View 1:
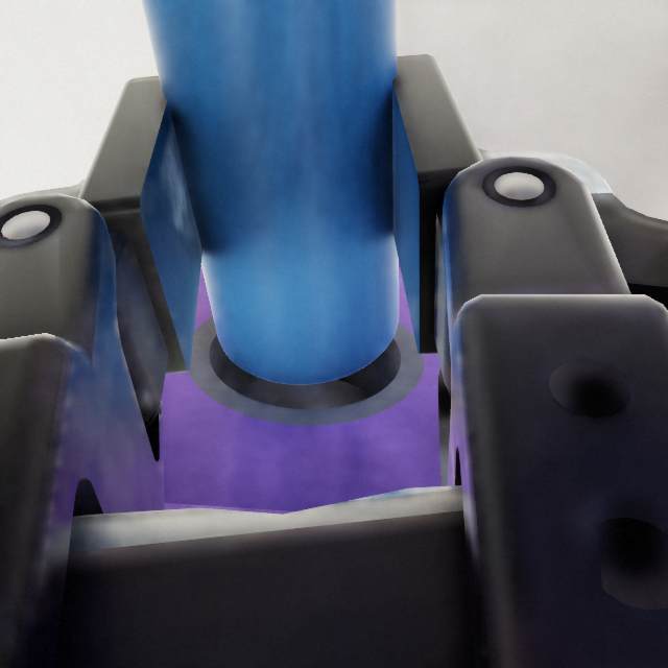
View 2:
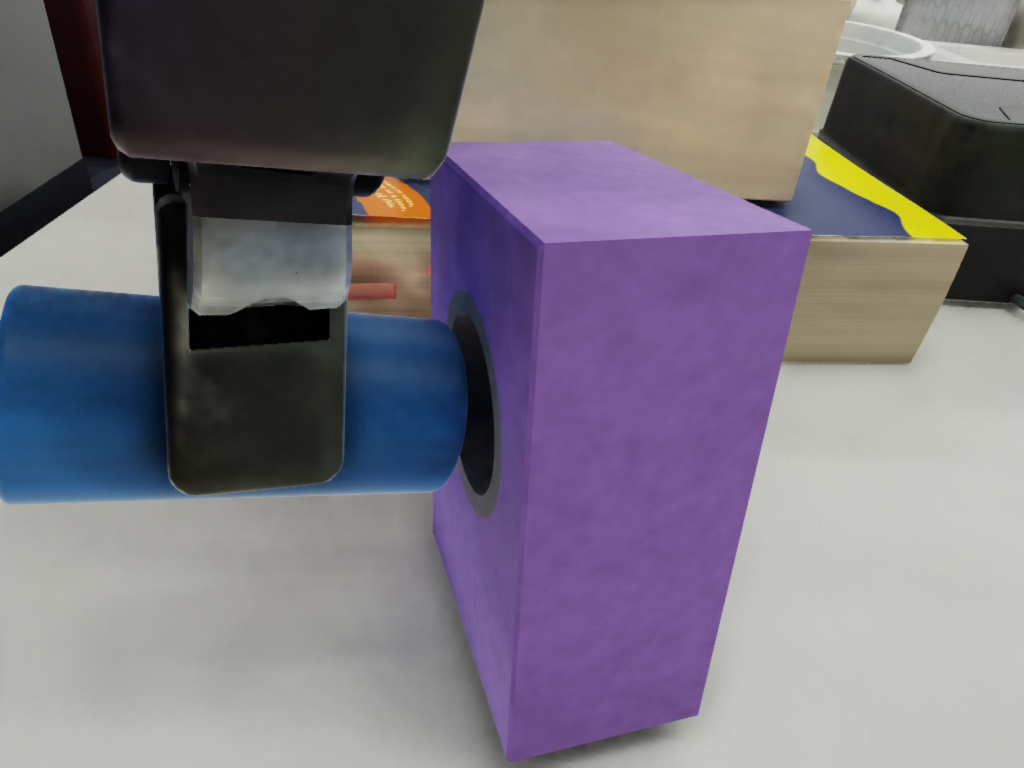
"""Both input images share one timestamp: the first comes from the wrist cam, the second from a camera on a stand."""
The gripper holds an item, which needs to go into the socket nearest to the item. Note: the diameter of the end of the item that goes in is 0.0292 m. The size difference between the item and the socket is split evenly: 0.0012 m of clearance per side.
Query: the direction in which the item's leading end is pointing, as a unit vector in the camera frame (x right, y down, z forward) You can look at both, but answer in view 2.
[0.89, 0.04, 0.46]
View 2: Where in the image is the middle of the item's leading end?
(435, 405)
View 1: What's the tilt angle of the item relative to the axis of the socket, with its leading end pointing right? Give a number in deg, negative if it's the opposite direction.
7
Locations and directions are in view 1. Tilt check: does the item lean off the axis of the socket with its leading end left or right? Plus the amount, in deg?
7 degrees right
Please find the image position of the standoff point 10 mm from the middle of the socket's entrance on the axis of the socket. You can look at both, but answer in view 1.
(307, 298)
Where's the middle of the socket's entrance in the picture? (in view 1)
(305, 351)
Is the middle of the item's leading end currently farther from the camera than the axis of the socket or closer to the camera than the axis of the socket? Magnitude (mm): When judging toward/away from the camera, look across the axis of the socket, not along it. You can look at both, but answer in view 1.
0.3 mm closer
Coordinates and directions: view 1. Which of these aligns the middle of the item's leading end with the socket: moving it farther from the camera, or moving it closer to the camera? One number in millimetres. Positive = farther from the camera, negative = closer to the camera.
0.3
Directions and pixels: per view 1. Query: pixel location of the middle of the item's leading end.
(308, 321)
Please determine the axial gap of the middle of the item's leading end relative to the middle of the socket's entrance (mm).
5.9
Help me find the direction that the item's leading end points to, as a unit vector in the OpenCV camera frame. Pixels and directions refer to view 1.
[0.06, 0.73, 0.68]
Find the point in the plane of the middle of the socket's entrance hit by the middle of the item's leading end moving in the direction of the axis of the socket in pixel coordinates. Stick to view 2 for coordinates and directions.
(469, 401)
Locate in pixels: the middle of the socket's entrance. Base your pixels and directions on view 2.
(469, 403)
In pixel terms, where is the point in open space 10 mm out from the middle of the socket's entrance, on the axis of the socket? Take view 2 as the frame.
(411, 410)
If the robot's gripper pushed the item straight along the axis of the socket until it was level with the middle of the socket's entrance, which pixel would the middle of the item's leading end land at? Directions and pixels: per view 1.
(306, 352)
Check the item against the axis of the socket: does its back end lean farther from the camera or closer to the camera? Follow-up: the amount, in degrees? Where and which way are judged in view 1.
12 degrees closer
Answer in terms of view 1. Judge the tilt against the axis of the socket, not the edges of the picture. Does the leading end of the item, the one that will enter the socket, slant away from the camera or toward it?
away
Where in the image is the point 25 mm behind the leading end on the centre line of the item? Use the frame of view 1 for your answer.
(292, 188)
